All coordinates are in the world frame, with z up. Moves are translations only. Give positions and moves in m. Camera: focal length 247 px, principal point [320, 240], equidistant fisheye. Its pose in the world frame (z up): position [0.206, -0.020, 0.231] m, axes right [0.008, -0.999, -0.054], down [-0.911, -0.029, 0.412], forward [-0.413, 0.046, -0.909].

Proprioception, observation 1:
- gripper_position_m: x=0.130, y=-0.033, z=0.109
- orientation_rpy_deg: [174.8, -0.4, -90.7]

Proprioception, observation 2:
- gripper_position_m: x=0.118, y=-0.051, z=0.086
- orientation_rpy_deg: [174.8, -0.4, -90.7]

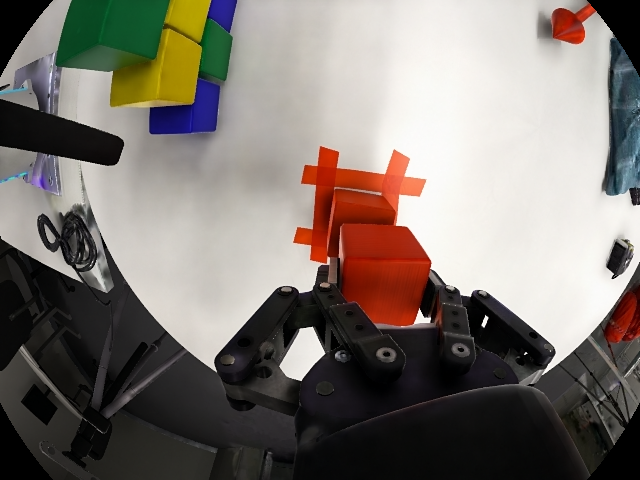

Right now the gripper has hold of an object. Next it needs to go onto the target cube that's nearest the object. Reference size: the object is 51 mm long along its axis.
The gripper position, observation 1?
x=0.130, y=-0.033, z=0.109
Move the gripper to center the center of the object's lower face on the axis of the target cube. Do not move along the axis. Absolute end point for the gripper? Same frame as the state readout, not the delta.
x=0.126, y=-0.044, z=0.086
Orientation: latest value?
[174.8, -0.4, -90.7]
